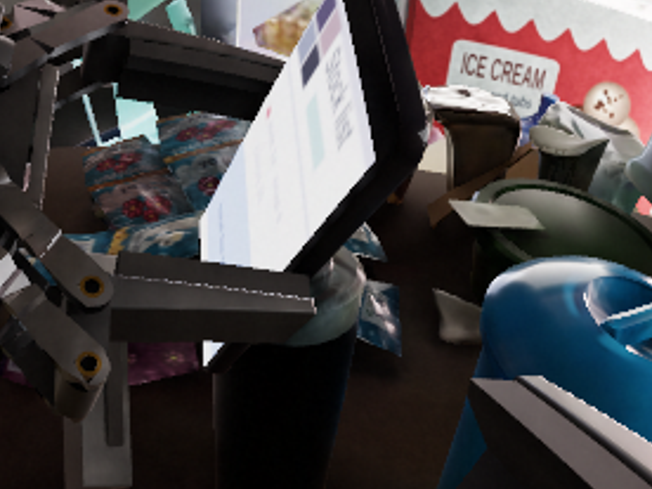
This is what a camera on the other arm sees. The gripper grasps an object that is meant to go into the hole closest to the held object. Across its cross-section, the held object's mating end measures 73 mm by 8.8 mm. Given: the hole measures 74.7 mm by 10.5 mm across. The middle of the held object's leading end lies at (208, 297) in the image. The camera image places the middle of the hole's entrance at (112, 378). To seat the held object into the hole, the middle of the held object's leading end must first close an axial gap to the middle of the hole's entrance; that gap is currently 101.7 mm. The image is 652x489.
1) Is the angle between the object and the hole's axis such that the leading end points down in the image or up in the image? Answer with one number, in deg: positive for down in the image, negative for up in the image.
5
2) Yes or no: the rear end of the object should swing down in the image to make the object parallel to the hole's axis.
Yes
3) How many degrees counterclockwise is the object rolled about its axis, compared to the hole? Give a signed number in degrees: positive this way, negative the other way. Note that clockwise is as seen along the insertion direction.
-3
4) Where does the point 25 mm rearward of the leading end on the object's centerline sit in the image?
(226, 270)
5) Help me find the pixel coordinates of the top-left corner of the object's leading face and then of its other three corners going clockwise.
(197, 230), (215, 232), (220, 371), (201, 370)
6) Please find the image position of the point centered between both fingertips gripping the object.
(316, 196)
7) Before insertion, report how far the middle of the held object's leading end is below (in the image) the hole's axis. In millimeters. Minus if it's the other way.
-13.1
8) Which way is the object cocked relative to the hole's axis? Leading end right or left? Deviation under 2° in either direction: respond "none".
Right
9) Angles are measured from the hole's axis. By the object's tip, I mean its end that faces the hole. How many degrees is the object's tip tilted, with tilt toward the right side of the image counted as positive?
8°
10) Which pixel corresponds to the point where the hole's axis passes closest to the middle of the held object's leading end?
(182, 323)
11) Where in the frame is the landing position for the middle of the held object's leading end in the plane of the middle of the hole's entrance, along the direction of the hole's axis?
(133, 357)
